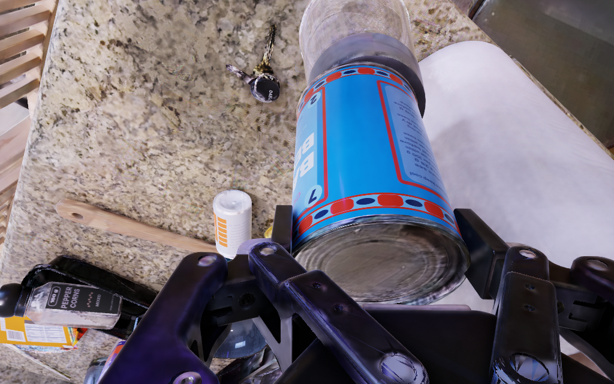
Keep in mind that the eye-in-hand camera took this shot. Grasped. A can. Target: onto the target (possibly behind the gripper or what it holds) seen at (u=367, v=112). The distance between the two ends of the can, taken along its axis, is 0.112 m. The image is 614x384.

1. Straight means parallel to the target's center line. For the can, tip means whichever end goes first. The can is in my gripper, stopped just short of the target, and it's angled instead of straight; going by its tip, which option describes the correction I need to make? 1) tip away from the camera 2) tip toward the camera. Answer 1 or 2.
1

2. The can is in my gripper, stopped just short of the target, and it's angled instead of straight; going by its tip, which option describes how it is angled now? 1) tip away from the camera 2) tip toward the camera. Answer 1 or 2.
2

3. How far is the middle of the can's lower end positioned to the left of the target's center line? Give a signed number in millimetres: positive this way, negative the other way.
7.6

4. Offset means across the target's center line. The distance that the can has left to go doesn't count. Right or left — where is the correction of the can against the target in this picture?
Right

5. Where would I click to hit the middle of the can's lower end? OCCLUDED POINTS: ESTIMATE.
(355, 117)

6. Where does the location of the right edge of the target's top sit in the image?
(426, 101)

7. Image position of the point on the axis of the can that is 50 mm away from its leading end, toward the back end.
(362, 173)

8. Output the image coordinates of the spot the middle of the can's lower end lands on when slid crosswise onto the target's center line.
(368, 116)

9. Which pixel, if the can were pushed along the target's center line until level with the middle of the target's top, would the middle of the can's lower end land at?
(355, 113)
